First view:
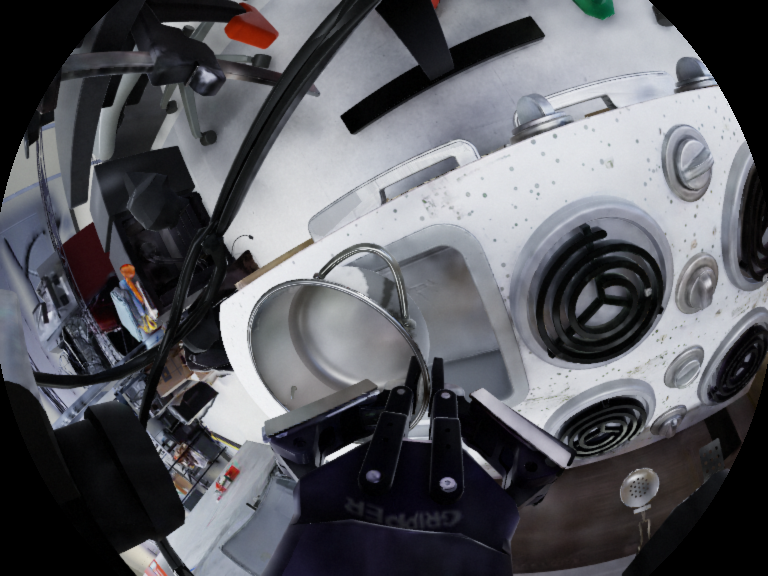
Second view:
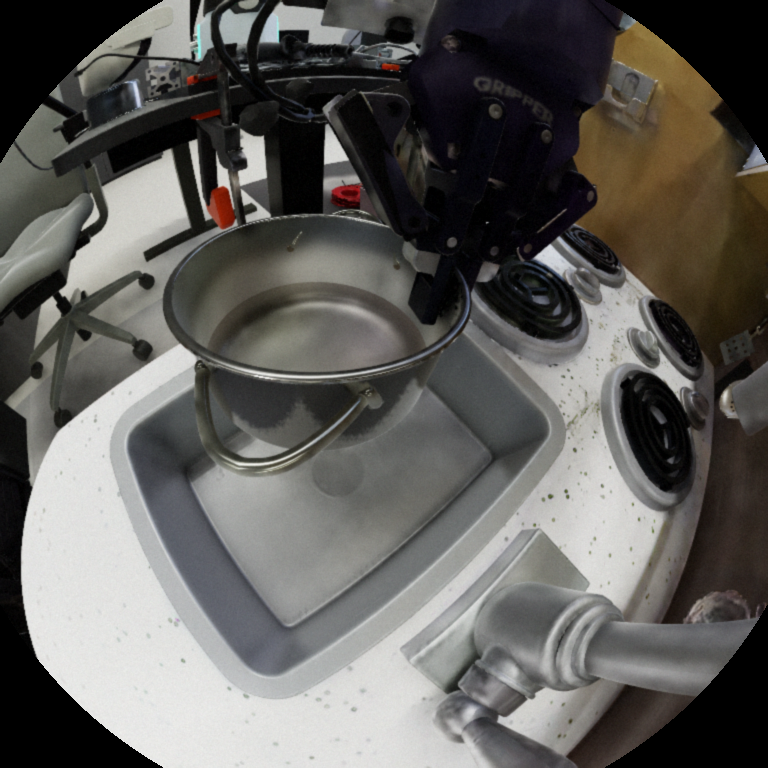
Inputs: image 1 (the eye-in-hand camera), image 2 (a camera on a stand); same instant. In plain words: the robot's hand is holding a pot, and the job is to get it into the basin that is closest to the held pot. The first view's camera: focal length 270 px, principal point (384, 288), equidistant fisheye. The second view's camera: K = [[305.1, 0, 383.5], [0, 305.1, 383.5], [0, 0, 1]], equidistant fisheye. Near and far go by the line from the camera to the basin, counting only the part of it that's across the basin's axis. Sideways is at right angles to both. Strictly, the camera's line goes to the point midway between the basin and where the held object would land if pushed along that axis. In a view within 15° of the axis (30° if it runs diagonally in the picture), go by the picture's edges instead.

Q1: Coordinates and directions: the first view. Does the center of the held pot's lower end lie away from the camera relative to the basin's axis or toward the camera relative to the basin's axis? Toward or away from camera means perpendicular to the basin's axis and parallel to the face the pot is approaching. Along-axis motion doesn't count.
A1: toward

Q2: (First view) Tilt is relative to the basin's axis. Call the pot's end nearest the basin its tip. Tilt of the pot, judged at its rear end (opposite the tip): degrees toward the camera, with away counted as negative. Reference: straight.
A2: 9°

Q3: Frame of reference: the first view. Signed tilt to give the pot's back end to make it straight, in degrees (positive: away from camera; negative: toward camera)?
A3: +9°

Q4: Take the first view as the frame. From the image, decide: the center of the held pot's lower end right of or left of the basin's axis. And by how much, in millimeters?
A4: 24.4 mm left

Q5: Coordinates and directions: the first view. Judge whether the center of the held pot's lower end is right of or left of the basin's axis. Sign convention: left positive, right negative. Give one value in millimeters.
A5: +24.4

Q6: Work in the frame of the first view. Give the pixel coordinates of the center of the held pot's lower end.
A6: (359, 333)

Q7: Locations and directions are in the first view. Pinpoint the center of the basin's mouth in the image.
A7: (374, 361)

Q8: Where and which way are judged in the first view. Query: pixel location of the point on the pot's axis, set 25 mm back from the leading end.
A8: (347, 349)

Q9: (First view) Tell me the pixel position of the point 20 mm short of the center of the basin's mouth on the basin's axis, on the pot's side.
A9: (366, 376)

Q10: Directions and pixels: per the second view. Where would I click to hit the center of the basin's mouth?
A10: (339, 439)

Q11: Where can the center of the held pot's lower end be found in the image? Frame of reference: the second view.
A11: (316, 362)

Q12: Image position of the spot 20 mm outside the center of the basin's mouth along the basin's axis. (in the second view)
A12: (339, 424)

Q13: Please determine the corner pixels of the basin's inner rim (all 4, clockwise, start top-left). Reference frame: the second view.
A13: (120, 433), (398, 276), (557, 425), (260, 686)

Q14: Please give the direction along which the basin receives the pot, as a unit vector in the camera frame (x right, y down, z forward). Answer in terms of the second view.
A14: [-0.13, 0.51, 0.85]

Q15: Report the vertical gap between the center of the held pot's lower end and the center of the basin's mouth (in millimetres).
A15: 11.9

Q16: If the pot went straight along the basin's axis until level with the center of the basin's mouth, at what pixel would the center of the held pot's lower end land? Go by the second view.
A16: (317, 373)

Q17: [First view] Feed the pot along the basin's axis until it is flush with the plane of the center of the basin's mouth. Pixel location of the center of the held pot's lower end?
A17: (364, 325)
